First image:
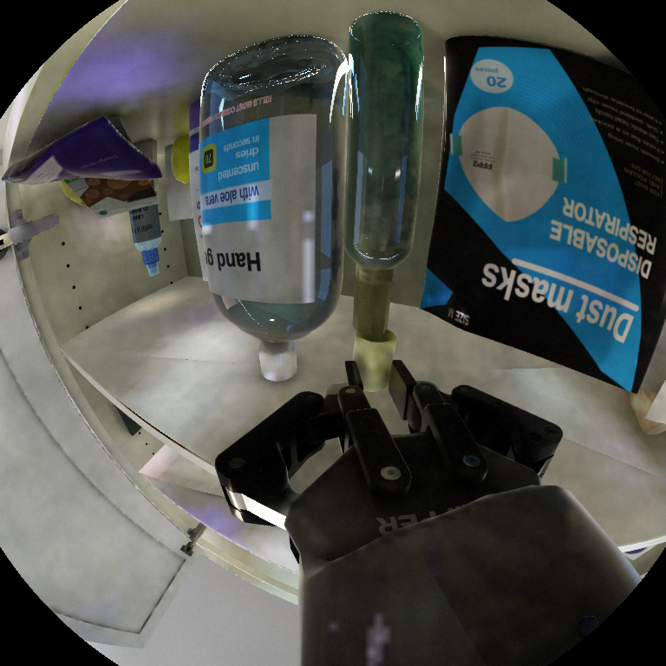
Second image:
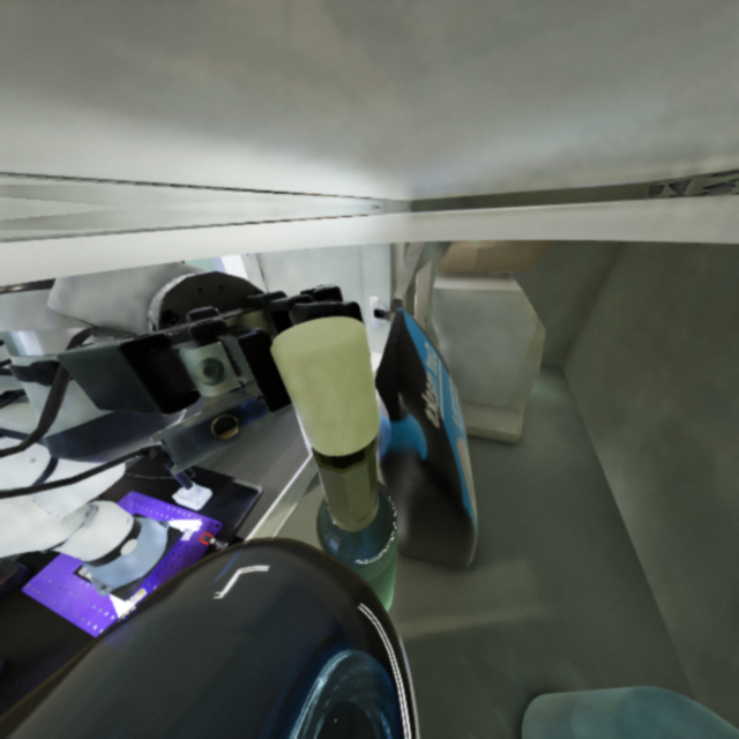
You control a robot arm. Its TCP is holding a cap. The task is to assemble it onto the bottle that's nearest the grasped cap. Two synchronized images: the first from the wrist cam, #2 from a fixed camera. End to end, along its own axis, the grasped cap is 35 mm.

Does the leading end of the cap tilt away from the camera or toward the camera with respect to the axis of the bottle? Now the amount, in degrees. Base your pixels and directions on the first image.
Away, 5 degrees

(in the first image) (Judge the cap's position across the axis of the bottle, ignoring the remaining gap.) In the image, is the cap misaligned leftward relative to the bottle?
No

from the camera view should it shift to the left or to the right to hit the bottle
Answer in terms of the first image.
to the left

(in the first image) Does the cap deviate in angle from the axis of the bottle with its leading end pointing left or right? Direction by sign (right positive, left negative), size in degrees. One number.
1

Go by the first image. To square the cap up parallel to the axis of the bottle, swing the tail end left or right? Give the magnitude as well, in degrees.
Right, 1 degree

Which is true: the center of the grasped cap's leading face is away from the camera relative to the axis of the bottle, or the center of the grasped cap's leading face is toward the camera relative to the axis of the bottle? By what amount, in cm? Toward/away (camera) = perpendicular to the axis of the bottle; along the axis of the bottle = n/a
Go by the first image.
Toward, 0.26 cm

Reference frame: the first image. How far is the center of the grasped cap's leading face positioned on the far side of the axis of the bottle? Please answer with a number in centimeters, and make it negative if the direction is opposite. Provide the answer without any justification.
-0.26
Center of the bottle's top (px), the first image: (370, 326)
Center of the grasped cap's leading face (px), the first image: (376, 333)
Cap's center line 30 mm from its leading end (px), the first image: (371, 375)
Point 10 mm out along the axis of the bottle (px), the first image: (368, 341)
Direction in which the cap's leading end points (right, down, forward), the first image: [0.03, -0.91, -0.42]
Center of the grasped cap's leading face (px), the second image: (344, 426)
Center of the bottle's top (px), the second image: (343, 444)
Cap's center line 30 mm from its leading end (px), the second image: (323, 346)
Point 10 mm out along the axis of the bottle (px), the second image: (339, 422)
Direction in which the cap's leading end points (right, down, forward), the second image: [0.13, 0.85, 0.52]
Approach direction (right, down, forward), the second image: [0.05, 0.83, 0.55]
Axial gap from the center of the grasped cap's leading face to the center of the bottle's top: 0.30 cm
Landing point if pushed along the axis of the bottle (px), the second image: (345, 432)
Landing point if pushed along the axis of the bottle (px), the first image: (376, 329)

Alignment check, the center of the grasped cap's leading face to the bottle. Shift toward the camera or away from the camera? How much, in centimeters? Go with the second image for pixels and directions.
Toward, 0.47 cm

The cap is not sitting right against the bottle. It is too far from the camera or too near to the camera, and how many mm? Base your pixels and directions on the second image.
Too far from the camera, by 4.7 mm.

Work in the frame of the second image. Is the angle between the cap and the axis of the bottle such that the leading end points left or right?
Right
